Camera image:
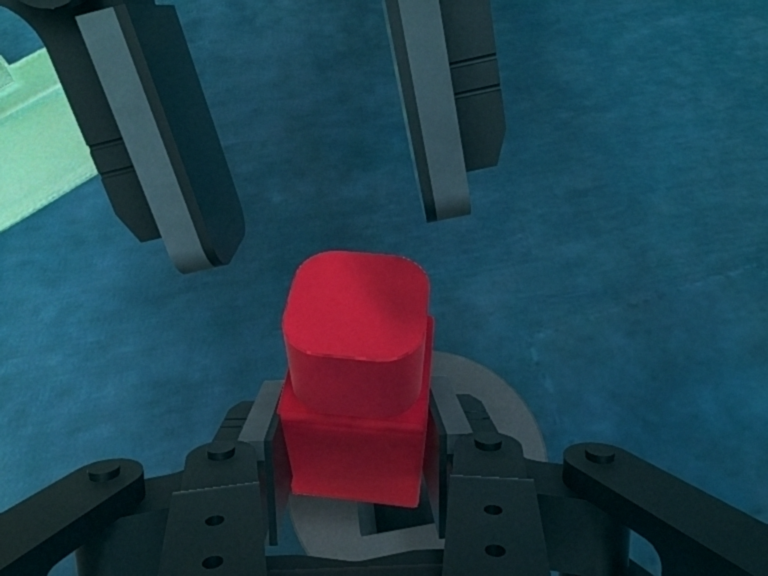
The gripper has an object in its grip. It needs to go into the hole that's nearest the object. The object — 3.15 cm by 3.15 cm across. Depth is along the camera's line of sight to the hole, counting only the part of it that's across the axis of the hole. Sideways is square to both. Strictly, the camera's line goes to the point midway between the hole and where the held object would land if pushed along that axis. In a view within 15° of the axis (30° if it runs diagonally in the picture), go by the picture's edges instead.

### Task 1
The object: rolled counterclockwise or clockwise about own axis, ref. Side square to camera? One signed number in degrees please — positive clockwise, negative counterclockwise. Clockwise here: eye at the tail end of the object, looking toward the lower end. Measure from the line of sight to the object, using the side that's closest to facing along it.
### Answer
9
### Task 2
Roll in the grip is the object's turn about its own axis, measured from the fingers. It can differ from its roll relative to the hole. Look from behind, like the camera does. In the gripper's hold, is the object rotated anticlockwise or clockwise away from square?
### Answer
It's rotated clockwise by 9 degrees.
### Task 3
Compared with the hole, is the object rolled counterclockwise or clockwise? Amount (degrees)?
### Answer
Clockwise, 13°
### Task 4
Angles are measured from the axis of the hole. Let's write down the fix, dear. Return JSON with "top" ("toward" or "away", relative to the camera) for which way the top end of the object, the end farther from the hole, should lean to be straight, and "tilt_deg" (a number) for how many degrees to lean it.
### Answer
{"top": "toward", "tilt_deg": 2}
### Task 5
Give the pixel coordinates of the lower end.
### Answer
(362, 444)
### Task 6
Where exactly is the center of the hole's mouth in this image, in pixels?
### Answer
(413, 464)
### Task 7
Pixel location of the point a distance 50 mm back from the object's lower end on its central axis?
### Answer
(358, 325)
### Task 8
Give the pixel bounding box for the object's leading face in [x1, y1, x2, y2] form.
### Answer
[292, 389, 425, 508]
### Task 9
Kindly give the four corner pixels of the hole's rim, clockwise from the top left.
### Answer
(348, 420), (460, 398), (486, 513), (360, 536)
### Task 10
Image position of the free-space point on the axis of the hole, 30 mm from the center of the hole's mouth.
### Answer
(397, 421)
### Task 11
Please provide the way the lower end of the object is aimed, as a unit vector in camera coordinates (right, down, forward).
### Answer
[-0.01, 0.67, 0.74]
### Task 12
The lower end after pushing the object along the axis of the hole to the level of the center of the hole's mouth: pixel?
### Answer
(375, 469)
